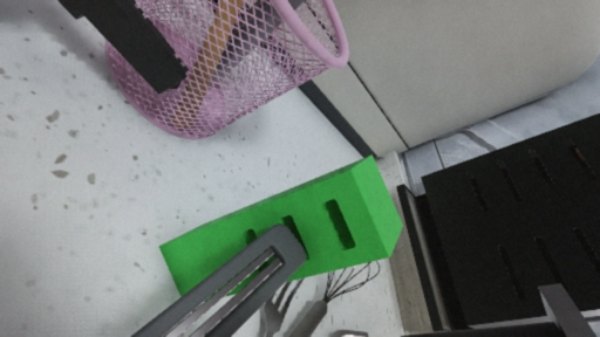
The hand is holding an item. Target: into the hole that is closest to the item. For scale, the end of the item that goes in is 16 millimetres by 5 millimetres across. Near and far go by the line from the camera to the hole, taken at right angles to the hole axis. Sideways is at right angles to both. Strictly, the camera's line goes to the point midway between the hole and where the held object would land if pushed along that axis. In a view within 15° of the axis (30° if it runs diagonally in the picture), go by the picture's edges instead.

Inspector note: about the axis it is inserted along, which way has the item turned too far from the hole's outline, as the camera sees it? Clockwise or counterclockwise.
counterclockwise
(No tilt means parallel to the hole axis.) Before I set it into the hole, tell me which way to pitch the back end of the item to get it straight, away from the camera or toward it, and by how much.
Toward the camera by 20°
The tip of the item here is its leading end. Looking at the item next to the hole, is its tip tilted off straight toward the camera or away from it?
Its tip is tilted off toward the camera.
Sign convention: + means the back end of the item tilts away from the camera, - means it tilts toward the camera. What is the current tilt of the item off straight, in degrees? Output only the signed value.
+20
